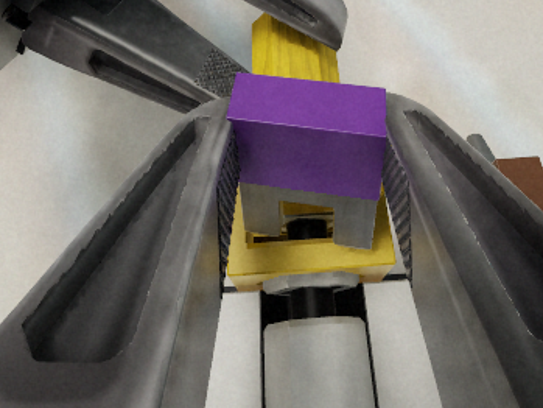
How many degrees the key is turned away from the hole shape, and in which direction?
10° clockwise
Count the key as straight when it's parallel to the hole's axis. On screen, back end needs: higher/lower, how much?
Lower, 14°
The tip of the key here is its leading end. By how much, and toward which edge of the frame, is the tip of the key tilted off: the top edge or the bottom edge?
14° toward the bottom edge
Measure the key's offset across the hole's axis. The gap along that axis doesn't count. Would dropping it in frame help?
No
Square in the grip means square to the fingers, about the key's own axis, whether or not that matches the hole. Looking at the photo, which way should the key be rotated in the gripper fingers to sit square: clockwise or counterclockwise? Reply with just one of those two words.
counterclockwise
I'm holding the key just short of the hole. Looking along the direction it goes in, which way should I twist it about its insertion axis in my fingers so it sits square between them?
Counterclockwise
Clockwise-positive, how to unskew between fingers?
-8°
